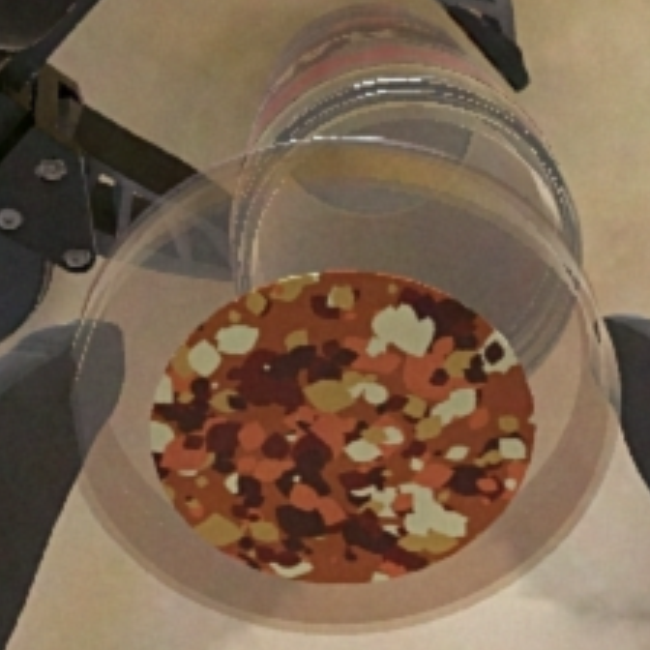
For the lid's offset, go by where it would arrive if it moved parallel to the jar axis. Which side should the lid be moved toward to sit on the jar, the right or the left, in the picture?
right
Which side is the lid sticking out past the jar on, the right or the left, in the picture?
left
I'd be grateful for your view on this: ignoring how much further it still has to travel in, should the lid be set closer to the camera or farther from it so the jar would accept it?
farther
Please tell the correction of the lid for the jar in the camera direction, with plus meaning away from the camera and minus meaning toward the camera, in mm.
+4.5 mm
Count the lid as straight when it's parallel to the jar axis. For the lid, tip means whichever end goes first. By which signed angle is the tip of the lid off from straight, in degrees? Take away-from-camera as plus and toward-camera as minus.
-7°
